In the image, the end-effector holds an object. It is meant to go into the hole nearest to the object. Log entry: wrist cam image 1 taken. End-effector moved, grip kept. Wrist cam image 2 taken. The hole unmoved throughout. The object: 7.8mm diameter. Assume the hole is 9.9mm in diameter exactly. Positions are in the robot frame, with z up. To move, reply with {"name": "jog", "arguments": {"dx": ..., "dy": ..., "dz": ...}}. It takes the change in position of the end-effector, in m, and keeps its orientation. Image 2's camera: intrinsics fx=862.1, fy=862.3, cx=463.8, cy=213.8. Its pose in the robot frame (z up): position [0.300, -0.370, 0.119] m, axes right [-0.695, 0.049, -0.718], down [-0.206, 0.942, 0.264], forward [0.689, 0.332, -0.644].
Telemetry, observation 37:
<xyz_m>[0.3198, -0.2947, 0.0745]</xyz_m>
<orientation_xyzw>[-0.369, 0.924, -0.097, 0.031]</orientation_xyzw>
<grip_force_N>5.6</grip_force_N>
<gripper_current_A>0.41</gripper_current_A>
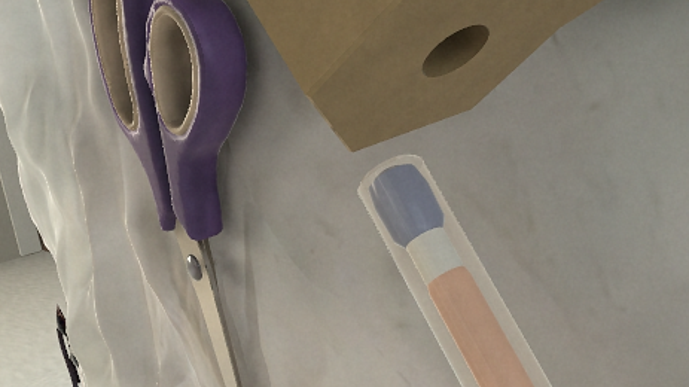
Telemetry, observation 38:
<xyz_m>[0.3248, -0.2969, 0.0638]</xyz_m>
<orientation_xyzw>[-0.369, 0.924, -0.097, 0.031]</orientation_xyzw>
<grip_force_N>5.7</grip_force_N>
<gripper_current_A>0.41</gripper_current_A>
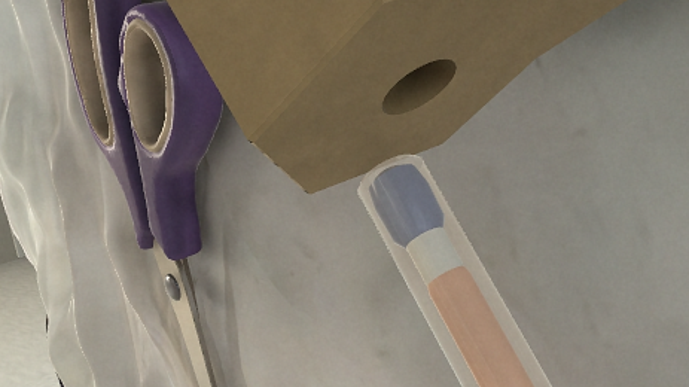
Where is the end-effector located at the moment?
[0.3248, -0.2969, 0.0638]
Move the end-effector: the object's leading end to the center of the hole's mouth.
{"name": "jog", "arguments": {"dx": 0.0047, "dy": -0.0069, "dz": -0.0092}}
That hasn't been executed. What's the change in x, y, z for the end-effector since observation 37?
[0.0050, -0.0022, -0.0107]
